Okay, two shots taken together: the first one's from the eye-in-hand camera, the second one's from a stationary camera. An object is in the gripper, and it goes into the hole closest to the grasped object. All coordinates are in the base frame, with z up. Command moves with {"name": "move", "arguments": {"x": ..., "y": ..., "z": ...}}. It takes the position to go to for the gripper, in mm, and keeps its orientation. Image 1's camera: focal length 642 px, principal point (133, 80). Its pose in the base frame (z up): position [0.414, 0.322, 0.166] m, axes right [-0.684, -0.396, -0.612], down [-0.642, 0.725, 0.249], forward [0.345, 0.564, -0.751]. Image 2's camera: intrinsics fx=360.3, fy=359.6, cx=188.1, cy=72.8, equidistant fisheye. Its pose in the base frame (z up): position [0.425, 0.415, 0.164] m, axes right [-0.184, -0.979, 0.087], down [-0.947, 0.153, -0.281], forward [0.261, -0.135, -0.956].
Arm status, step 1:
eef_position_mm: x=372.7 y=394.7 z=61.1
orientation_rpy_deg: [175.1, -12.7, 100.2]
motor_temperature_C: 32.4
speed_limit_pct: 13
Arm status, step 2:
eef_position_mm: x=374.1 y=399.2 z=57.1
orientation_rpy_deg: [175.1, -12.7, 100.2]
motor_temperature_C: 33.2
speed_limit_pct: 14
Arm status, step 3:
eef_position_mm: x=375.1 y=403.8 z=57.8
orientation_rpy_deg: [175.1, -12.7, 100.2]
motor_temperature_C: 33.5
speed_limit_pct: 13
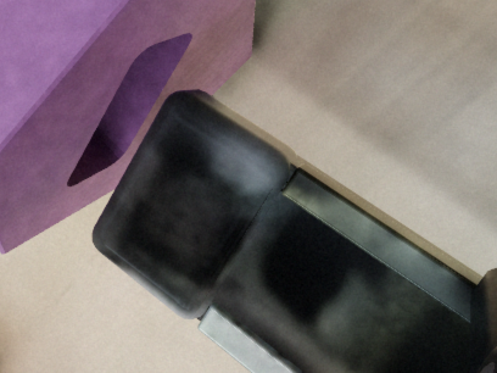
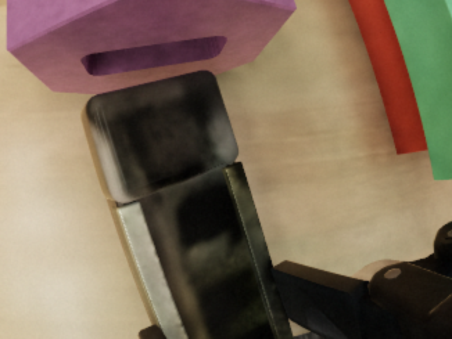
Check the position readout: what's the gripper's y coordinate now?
403.8 mm
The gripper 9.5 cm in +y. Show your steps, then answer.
Now at x=375.1 y=403.8 z=57.8
Move by x=0.0 y=95.0 z=0.0
x: 375.1 + 0.0 = 375.1
y: 403.8 + 95.0 = 498.8
z: 57.8 + 0.0 = 57.8
Answer: {"name": "move", "arguments": {"x": 375.1, "y": 498.8, "z": 57.8}}
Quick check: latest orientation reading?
[175.1, -12.7, 100.2]
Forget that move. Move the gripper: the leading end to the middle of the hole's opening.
{"name": "move", "arguments": {"x": 384.5, "y": 399.8, "z": 53.9}}
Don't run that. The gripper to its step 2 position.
{"name": "move", "arguments": {"x": 374.1, "y": 399.2, "z": 57.1}}
